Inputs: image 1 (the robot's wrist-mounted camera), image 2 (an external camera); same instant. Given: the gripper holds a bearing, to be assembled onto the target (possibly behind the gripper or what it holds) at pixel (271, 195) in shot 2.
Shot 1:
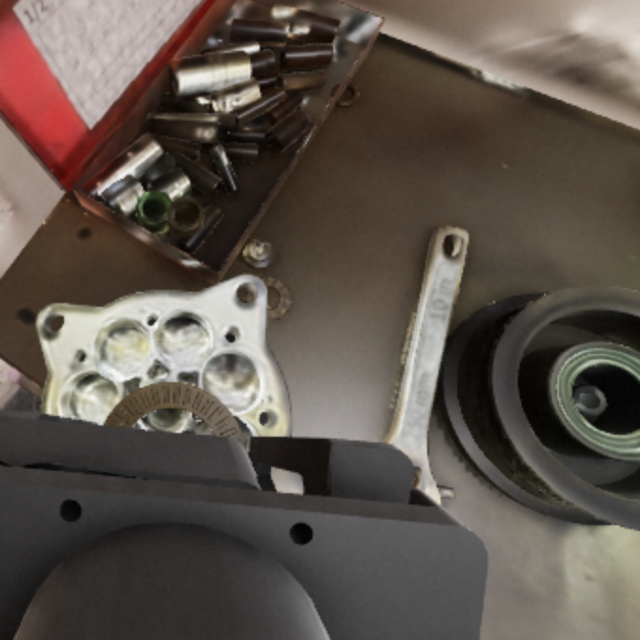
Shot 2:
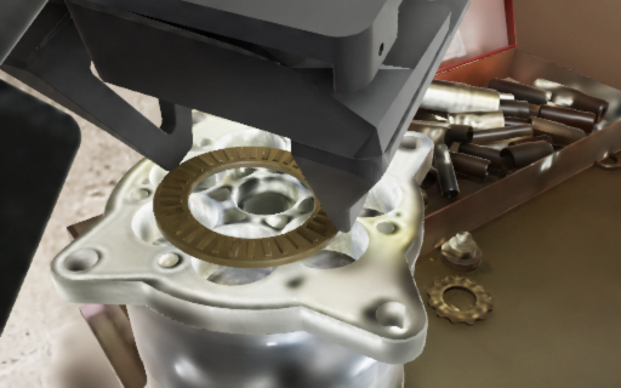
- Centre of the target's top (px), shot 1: (166, 409)
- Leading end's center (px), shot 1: (170, 459)
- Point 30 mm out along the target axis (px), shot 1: (162, 410)
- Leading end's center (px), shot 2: (252, 202)
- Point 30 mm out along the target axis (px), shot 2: (268, 125)
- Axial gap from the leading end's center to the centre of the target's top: 11.6 mm
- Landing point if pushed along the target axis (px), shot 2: (254, 228)
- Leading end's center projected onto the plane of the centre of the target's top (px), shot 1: (172, 456)

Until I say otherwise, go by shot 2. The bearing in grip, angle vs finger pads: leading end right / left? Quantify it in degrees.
Hard to tell from this view: probably between 26° left and 6° right. I'd look again from closer, or from another side.

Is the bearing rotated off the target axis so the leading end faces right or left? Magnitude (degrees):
4° left

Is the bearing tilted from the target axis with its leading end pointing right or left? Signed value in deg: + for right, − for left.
-4

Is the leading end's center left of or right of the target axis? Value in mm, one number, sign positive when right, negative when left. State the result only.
-7.1

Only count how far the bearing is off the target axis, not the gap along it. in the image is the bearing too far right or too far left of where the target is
too far left

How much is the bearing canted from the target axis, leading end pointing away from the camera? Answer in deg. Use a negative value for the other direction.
1

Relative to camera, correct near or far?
Far

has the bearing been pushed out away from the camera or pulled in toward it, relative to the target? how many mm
pulled in toward the camera, 19.5 mm

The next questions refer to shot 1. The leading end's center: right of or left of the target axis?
Right

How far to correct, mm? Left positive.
2.2 mm
